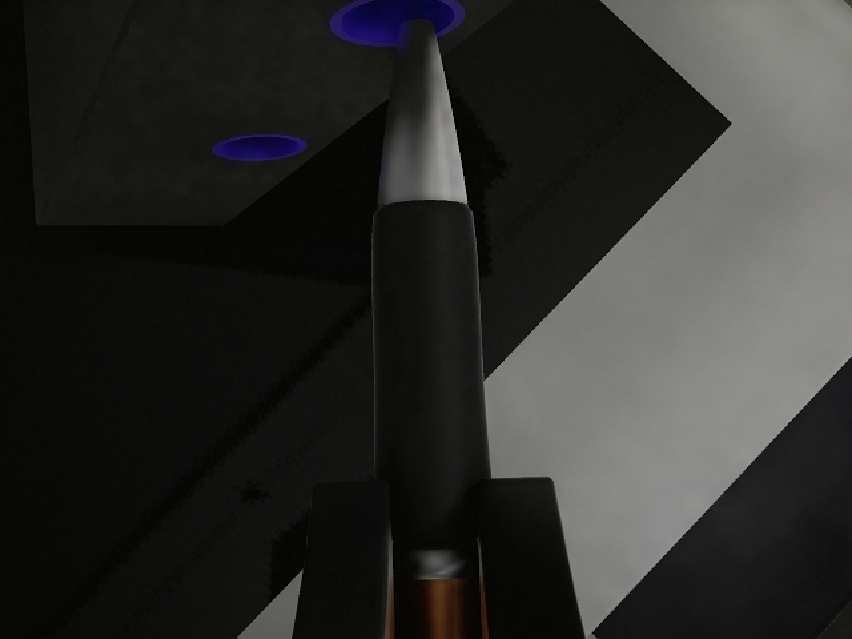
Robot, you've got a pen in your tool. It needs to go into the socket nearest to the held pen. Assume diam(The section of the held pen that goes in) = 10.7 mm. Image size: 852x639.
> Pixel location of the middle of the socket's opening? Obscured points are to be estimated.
[397, 20]
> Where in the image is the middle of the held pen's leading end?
[416, 25]
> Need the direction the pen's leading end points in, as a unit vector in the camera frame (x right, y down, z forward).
[-0.03, -1.00, 0.08]
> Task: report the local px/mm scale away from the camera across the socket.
3.7
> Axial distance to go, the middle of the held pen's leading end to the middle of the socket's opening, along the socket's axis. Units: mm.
2.8 mm
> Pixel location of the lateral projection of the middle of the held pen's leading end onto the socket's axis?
[399, 45]
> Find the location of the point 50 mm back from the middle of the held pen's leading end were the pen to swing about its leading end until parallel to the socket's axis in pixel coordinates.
[464, 521]
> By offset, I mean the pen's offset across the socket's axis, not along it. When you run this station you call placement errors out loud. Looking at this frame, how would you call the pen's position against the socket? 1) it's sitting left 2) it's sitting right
2
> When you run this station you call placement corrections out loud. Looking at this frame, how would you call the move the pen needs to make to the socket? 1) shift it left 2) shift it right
1
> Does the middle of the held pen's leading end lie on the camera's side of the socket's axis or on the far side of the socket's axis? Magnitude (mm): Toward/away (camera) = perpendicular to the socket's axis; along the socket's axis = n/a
camera's side, 5.2 mm
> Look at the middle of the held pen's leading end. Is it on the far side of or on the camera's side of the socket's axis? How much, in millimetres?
camera's side, 5.2 mm
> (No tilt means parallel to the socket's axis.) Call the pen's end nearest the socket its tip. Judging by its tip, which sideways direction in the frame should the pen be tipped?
Left
